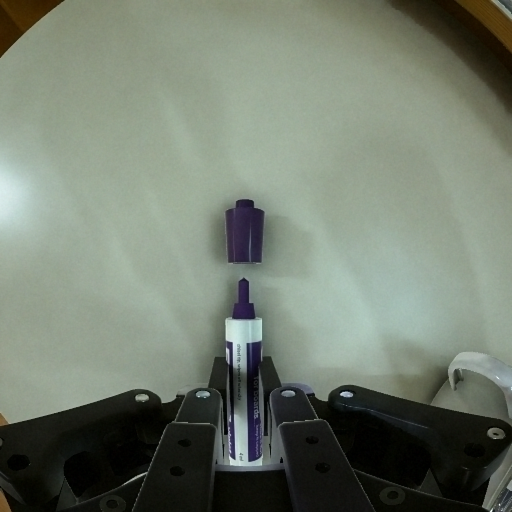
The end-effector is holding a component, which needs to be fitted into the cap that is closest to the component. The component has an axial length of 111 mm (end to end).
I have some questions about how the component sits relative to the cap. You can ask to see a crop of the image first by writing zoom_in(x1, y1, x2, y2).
zoom_in(190, 250, 300, 360)
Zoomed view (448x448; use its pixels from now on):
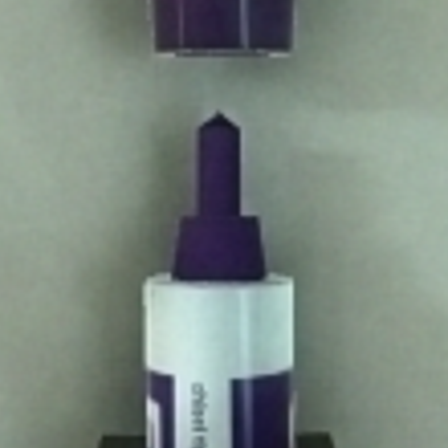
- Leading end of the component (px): (218, 111)
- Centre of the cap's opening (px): (222, 54)
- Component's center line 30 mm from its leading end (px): (219, 372)
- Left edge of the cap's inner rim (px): (172, 54)
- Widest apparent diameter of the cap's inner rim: 100 px
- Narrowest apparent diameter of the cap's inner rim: 5 px
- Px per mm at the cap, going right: 8.9
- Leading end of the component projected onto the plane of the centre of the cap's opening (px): (218, 54)
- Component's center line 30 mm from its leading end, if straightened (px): (220, 367)
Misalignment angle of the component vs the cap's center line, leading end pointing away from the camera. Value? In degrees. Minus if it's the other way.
4
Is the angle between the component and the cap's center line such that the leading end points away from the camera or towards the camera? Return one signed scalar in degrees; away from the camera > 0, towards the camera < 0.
4
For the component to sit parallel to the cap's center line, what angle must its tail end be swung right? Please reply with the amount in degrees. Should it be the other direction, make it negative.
0
